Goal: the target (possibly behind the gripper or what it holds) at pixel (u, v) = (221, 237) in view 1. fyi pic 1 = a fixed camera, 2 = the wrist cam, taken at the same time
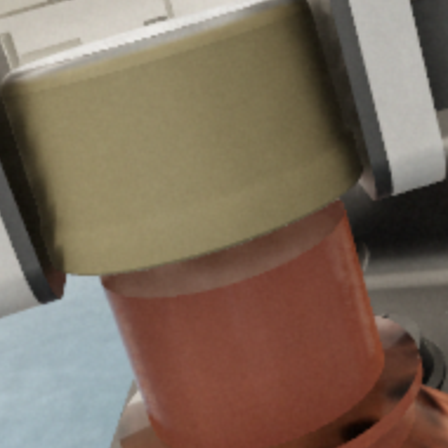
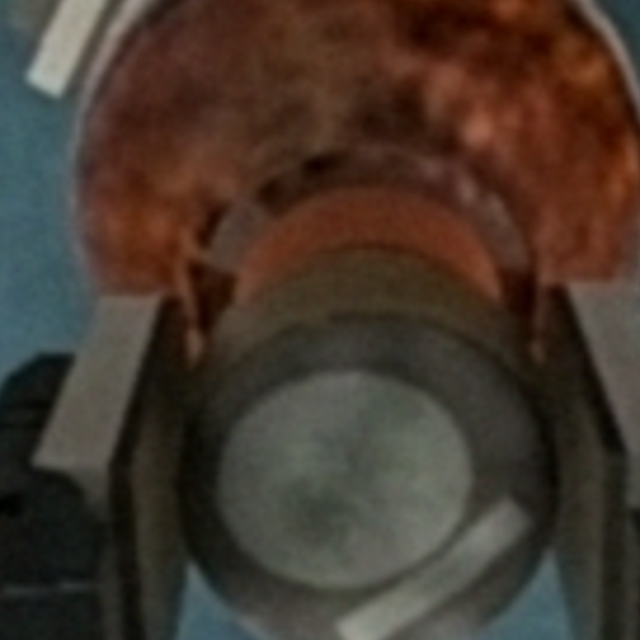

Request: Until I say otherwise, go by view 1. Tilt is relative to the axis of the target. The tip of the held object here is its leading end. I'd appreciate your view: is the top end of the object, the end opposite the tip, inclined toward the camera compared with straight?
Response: No
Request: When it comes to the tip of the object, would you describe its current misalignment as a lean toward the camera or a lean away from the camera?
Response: Toward
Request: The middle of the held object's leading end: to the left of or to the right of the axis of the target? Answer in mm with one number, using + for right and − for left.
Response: -1
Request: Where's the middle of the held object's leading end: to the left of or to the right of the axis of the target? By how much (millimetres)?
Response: Left, 1 mm
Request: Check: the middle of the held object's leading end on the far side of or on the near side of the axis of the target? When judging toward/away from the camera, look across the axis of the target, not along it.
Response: Near side
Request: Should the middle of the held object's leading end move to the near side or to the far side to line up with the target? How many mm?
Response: Far side, 2 mm
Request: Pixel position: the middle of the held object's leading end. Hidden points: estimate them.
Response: [208, 212]
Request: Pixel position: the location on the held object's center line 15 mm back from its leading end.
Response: [161, 61]
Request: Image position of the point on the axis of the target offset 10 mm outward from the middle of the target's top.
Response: [192, 143]
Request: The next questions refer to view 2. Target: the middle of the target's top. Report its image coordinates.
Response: [370, 381]
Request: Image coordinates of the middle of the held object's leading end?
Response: [366, 425]
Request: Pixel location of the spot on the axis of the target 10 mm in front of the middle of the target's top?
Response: [372, 428]
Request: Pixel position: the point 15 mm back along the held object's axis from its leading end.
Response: [369, 487]
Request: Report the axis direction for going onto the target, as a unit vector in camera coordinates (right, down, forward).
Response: [0.00, -0.23, 0.97]
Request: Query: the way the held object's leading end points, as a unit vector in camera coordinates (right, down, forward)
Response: [0.00, -0.14, 0.99]
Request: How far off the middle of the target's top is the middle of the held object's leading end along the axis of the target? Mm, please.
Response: 4 mm
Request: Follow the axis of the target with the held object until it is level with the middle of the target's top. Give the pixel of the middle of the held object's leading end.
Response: [365, 408]
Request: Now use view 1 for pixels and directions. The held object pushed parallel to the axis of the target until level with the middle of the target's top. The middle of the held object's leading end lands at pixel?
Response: [219, 247]
